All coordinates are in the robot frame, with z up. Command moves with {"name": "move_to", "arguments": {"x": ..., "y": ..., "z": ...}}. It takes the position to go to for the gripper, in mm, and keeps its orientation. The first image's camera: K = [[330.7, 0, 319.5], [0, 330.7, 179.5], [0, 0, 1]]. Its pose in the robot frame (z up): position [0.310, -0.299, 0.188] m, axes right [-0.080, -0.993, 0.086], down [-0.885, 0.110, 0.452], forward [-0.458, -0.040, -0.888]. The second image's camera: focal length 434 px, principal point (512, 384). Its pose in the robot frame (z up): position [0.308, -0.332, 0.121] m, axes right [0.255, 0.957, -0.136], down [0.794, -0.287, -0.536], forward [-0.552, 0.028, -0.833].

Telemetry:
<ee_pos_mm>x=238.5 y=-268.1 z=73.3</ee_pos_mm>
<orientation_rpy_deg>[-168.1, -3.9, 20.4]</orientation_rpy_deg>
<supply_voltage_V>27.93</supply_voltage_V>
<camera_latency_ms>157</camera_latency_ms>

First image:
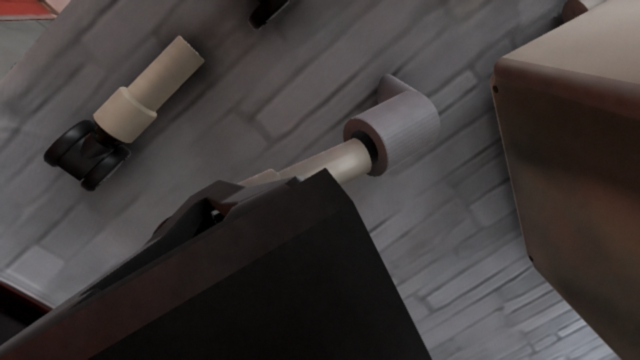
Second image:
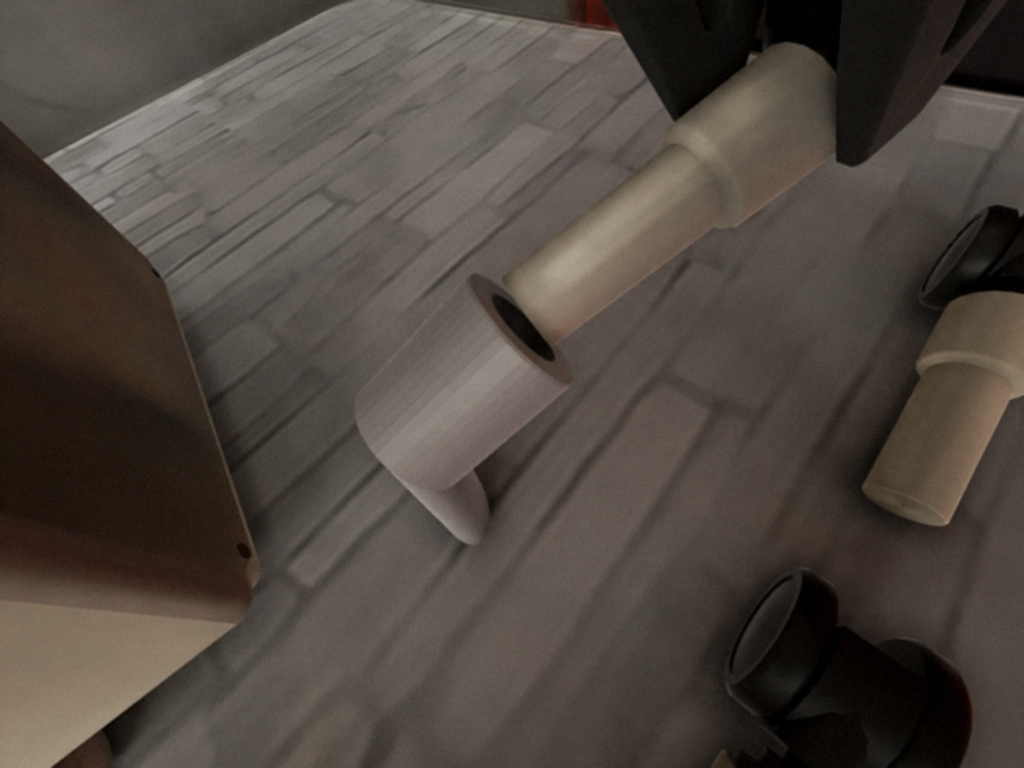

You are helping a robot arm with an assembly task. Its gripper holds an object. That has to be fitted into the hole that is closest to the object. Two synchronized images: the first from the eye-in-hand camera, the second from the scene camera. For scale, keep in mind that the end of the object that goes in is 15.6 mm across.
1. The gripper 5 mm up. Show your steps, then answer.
Now at x=238.5 y=-268.1 z=73.3
Move by x=0.0 y=0.0 z=5.0
x: 238.5 + 0.0 = 238.5
y: -268.1 + 0.0 = -268.1
z: 73.3 + 5.0 = 78.3
Answer: {"name": "move_to", "arguments": {"x": 238.5, "y": -268.1, "z": 78.3}}
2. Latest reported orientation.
[-168.1, -3.9, 20.4]
